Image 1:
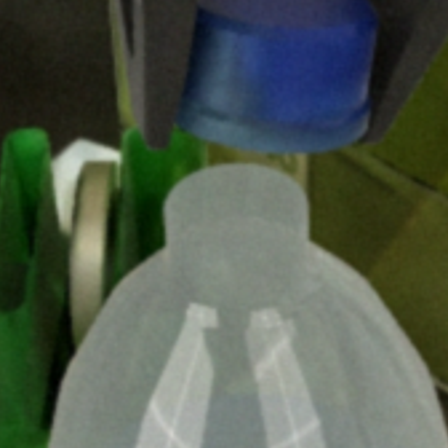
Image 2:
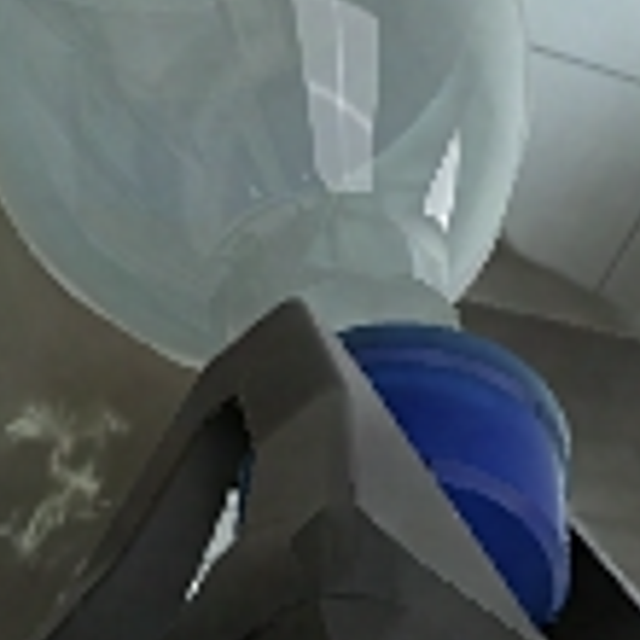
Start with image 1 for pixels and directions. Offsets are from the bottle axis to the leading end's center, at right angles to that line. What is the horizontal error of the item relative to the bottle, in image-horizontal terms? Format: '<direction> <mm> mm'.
right 5.3 mm
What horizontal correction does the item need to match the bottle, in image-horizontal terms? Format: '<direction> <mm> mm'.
left 5.3 mm
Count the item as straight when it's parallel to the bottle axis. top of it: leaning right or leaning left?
right
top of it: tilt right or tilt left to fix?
left
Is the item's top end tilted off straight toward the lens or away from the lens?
Away from the lens, 13 degrees.
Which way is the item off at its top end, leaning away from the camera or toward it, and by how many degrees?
Away from the camera, 13°
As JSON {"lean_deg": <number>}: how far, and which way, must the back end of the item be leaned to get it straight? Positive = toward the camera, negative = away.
{"lean_deg": 13}
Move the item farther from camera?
Yes
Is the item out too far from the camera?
No
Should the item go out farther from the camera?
Yes
